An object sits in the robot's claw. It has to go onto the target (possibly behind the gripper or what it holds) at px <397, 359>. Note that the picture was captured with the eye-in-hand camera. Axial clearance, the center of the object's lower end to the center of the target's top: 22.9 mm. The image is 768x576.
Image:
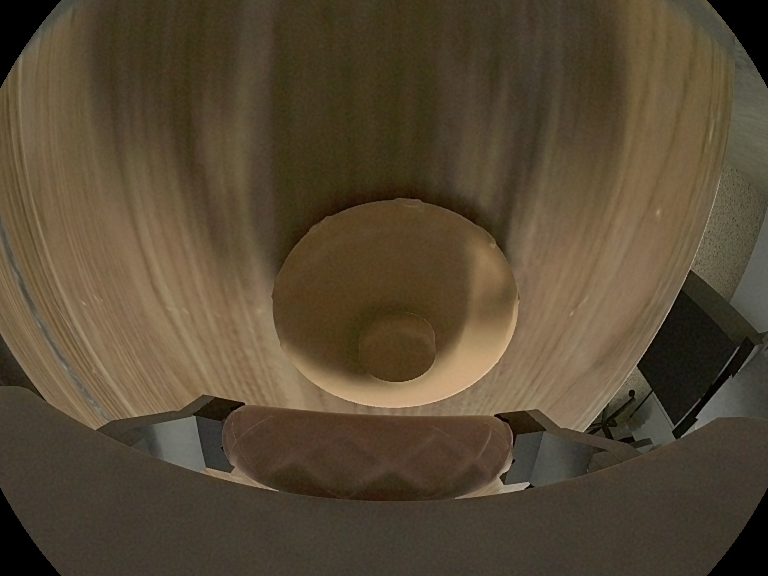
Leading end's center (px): x=369, y=417
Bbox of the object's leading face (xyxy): [239, 402, 500, 420]
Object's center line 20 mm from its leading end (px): x=366, y=486
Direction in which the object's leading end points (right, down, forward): [0.03, -0.90, 0.44]
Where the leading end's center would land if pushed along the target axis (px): x=372, y=359
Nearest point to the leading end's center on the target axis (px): x=399, y=417
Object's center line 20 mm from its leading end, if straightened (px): x=366, y=484

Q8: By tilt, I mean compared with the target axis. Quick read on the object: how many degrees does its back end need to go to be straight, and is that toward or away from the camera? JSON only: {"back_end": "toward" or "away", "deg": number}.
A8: {"back_end": "toward", "deg": 32}

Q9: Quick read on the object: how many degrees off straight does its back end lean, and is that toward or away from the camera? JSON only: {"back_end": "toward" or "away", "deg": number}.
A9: {"back_end": "away", "deg": 32}
